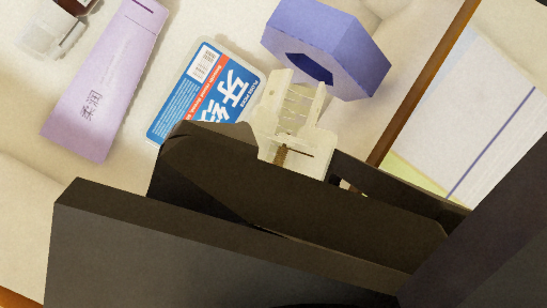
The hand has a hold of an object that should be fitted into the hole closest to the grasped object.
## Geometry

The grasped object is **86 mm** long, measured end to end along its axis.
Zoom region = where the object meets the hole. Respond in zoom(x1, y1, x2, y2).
zoom(180, 0, 400, 220)
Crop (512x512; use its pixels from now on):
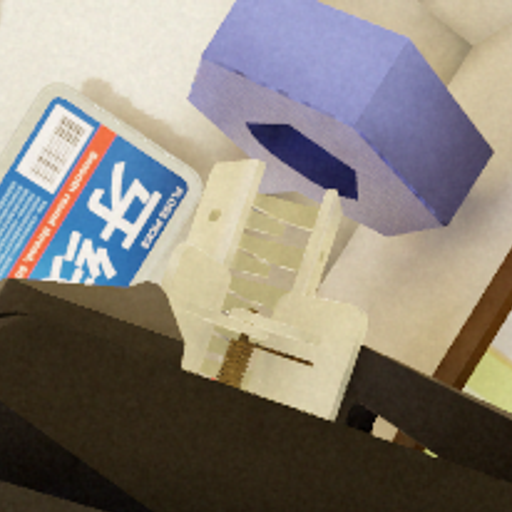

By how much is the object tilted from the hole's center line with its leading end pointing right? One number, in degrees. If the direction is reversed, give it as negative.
-13

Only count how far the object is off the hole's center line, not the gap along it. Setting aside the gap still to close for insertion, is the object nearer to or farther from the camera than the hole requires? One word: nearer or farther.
nearer

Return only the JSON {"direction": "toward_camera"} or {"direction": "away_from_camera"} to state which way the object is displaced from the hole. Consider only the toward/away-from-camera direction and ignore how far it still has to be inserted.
{"direction": "toward_camera"}

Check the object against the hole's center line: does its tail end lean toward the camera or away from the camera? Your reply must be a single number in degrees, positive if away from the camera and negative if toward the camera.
-1

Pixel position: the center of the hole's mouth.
(306, 159)

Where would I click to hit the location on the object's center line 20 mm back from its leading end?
(255, 265)

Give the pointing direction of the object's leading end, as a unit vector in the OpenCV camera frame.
[0.33, -0.94, 0.00]

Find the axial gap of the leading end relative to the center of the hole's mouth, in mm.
11 mm

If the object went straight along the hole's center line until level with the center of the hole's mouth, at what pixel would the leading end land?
(309, 142)

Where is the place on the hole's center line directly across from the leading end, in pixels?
(282, 197)

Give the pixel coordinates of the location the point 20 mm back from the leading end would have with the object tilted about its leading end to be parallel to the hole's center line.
(237, 257)
